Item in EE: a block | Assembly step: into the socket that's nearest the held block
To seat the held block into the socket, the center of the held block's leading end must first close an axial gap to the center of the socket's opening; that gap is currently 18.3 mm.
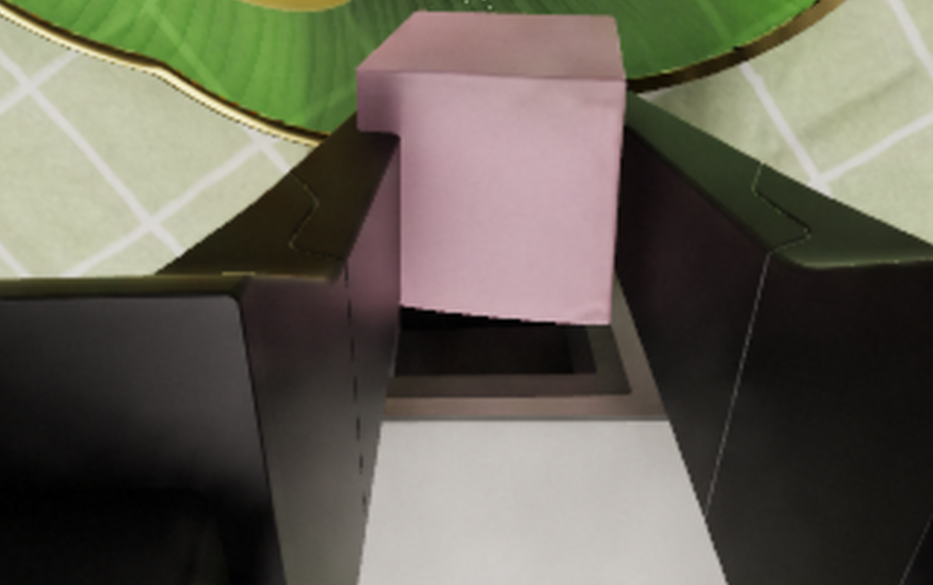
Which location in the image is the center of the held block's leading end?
(499, 247)
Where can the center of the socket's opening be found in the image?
(482, 302)
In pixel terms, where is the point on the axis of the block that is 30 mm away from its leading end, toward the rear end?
(499, 63)
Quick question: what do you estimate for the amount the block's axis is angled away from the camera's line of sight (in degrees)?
58°
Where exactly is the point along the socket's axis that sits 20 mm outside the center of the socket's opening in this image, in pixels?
(481, 200)
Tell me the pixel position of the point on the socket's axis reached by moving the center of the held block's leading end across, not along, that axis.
(481, 210)
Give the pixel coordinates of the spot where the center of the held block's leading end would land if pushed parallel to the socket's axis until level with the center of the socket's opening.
(500, 347)
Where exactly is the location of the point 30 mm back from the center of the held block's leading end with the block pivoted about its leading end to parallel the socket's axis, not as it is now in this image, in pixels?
(497, 63)
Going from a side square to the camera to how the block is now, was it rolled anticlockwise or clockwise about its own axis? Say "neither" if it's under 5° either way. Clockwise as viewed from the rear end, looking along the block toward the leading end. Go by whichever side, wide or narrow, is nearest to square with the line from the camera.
Clockwise
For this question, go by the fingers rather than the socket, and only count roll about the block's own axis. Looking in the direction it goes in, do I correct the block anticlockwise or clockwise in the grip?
anticlockwise
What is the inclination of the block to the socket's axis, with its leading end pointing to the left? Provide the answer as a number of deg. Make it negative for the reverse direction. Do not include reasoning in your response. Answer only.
1
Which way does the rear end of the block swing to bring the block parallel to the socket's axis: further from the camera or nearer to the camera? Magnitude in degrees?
0°
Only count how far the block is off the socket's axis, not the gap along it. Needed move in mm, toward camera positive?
-11.8 mm
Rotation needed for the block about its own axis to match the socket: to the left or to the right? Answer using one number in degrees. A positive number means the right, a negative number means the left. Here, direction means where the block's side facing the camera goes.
11
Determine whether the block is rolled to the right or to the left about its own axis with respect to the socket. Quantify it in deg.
Left, 11°
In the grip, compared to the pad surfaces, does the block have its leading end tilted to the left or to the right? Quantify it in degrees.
Right, 1°
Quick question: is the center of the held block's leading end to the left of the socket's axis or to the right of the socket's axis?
Right
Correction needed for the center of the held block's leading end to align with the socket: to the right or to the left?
Left
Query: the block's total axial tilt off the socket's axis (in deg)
1°
